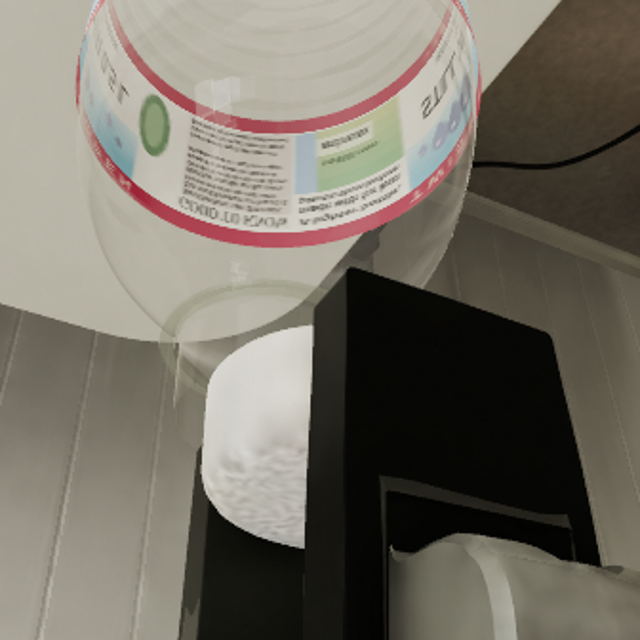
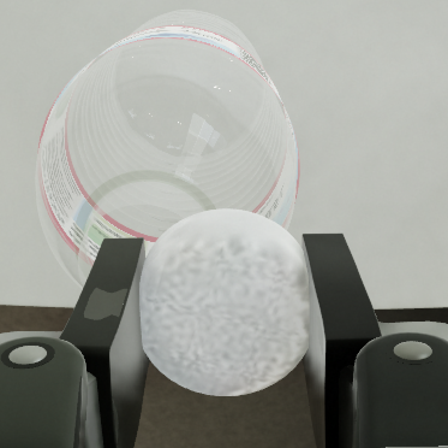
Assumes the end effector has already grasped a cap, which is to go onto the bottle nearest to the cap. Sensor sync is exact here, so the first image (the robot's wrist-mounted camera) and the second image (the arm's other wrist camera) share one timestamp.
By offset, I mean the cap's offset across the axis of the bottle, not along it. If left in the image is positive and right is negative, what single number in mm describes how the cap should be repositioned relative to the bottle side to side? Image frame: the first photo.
+8.5 mm

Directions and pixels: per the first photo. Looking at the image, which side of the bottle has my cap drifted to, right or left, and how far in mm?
Right, 8.5 mm

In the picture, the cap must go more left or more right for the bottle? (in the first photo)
More left

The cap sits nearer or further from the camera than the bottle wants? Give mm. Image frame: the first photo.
Nearer, 11.2 mm.

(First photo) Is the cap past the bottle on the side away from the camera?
No

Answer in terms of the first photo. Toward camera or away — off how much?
11.2 mm toward the camera.

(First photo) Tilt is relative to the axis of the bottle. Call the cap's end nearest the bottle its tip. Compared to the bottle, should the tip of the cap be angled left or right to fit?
Left.

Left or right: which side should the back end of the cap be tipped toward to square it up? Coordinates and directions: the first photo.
Right
